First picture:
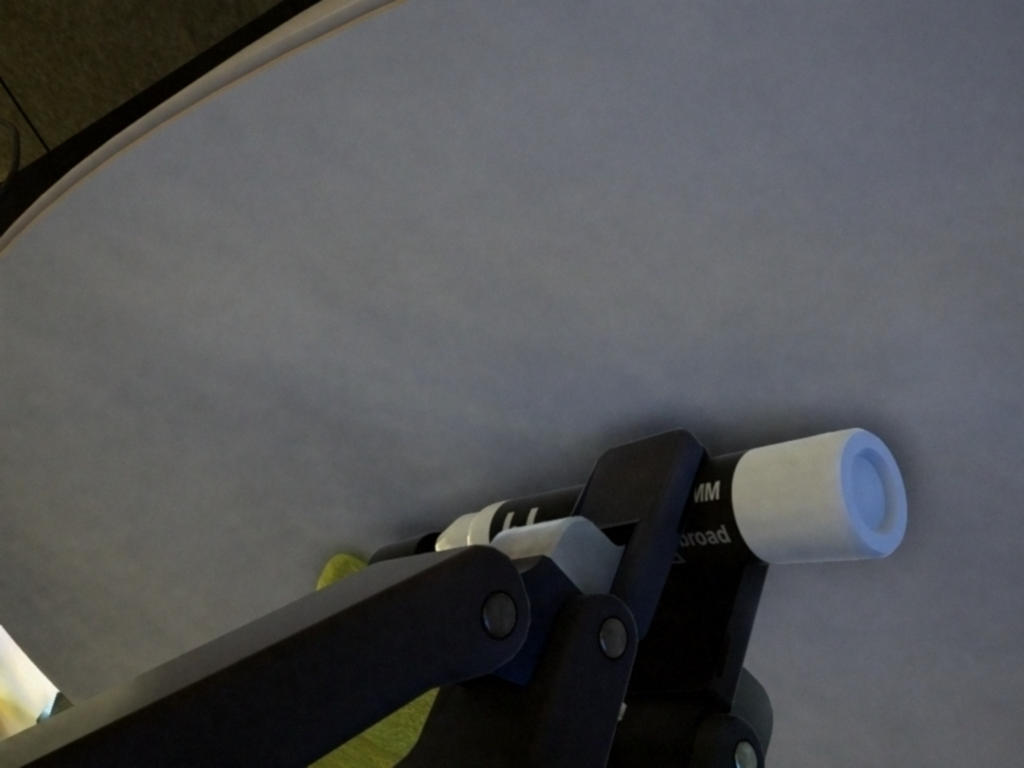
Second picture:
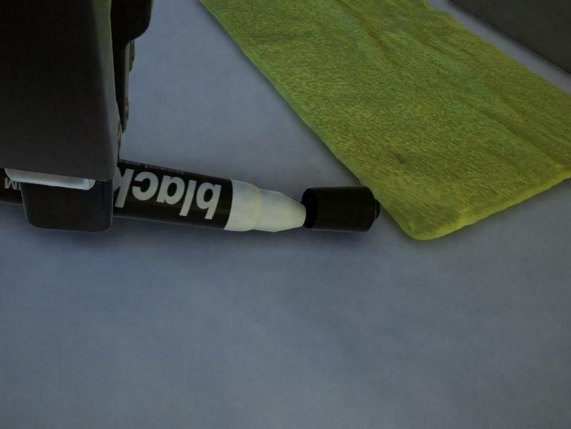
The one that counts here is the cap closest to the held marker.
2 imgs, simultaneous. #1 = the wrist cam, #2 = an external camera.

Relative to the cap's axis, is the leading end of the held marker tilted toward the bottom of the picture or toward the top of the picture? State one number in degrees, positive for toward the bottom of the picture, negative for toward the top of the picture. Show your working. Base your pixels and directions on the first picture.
Leading end at (449, 547)
50 mm back along its center line: (587, 529)
If it were straight, that would be at (580, 496)
The difference has a component of 33.5 px toward the bottom of the picture
At about 5.09 px/mm, that's 33.5 / 5.09 = 6.6 mm
Its tail end leans asin(6.6 / 50) = 8° that way, so its leading end points toward the top of the picture
=> -8
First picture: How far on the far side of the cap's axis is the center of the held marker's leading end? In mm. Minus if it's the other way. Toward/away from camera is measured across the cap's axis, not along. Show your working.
The first picture: leading end at (449, 547), cap at (439, 561)
The second picture: leading end at (301, 215), cap at (309, 208)
Let g be the gap along the axis, d the offset away from the first picture's camera, and s the offset downward in the first picture
s ≈ -2.4 mm
In the first picture it looks 3.3 mm out along the axis: 0.54 g + 0.84 d + 0.01 s = 3.3
In the second picture it looks 3.0 mm out along the axis: 0.9 g + 0.42 d + 0.06 s = 3.0
Solving: g = 2.4 mm, d = 2.4 mm
=> 2.4
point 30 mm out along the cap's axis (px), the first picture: (510, 535)
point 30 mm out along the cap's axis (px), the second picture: (228, 207)
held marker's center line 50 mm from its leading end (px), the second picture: (160, 194)
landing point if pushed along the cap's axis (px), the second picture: (306, 215)
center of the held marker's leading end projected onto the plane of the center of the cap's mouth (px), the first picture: (444, 549)
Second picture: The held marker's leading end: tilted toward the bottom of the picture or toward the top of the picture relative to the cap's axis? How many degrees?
down, 8°
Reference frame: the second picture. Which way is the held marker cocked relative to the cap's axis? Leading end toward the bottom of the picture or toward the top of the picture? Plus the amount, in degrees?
down, 8°
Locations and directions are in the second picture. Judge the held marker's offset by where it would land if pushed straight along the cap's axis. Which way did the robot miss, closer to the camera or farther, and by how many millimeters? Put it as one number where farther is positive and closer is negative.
+2.1 mm
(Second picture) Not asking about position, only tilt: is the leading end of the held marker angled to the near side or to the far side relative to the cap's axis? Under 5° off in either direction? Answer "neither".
neither
